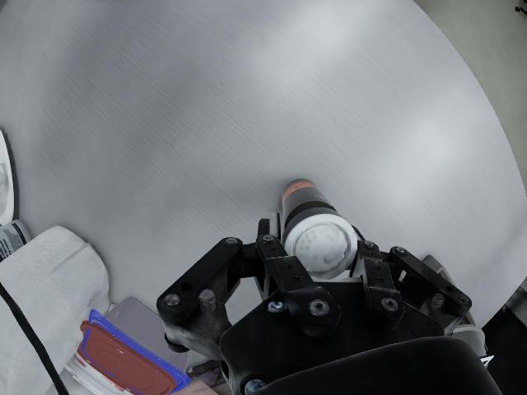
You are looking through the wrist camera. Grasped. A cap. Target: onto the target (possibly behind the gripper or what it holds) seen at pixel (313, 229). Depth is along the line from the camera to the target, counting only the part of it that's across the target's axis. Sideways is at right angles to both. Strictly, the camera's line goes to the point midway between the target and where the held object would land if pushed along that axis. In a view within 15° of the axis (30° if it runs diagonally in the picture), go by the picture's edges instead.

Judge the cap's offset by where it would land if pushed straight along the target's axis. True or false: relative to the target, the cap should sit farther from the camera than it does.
True

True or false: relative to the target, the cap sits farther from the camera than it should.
False
